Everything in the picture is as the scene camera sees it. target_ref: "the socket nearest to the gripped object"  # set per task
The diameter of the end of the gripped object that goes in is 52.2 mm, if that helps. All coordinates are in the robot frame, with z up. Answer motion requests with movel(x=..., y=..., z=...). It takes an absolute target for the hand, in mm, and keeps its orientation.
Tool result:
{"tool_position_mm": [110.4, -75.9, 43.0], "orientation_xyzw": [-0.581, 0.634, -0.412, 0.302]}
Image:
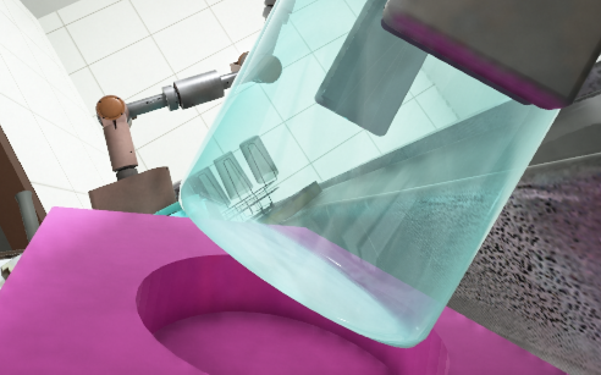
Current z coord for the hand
43.0 mm
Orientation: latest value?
[-0.581, 0.634, -0.412, 0.302]
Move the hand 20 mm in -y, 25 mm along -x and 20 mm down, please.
movel(x=85.4, y=-95.9, z=23.0)
